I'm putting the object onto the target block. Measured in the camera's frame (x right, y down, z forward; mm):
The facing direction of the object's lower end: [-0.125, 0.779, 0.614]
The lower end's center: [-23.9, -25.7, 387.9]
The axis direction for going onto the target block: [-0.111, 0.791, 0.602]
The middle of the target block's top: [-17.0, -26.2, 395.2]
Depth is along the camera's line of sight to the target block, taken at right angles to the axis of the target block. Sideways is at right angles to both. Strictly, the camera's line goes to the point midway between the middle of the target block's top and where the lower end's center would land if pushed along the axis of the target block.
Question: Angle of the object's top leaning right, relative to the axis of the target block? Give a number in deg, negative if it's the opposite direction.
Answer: +1

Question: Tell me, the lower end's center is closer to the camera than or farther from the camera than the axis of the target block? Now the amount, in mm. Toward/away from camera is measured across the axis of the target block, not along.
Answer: closer, 6.2 mm

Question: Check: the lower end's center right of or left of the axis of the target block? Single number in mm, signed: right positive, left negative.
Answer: -7.2

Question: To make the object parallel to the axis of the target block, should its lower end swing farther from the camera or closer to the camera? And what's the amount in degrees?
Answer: closer, 1 degree
